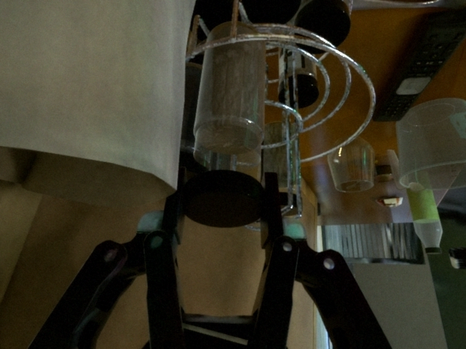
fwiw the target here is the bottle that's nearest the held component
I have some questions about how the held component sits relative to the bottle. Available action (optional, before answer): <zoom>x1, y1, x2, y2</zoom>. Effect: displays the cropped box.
<zoom>140, 110, 290, 260</zoom>
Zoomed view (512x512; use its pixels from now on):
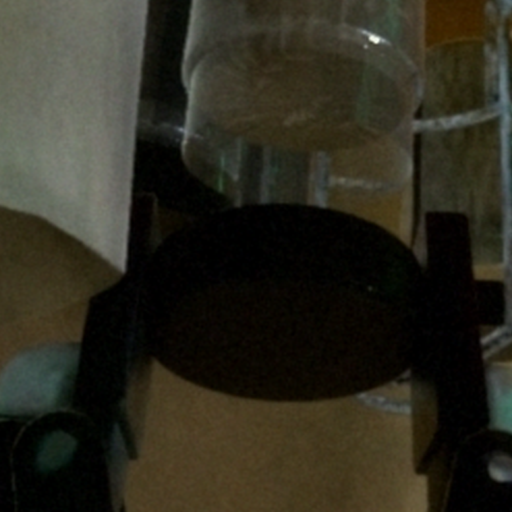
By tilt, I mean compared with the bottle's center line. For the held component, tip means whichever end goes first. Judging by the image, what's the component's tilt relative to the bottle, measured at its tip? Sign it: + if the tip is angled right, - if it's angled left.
-2°
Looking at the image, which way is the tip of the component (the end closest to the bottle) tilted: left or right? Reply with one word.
left
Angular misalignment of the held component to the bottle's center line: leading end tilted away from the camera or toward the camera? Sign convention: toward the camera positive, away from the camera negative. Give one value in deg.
-13
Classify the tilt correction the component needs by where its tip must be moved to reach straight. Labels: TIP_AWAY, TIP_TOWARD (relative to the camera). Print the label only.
TIP_TOWARD
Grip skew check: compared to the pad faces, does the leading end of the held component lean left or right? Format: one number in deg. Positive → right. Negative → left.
0
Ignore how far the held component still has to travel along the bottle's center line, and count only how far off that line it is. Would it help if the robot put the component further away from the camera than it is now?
No
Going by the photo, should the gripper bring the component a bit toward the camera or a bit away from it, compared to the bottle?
A bit toward the camera, 3 mm.
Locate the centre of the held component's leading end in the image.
(286, 281)
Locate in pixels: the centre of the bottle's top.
(301, 106)
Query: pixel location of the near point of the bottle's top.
(306, 48)
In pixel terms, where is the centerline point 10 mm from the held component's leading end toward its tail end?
(284, 334)
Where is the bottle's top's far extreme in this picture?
(298, 152)
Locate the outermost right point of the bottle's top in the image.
(405, 114)
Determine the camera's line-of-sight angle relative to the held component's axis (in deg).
59°
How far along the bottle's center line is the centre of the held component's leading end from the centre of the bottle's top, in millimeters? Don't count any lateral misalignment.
32 mm
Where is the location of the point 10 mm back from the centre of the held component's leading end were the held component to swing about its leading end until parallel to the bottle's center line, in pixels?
(282, 339)
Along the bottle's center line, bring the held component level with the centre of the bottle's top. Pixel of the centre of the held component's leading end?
(299, 114)
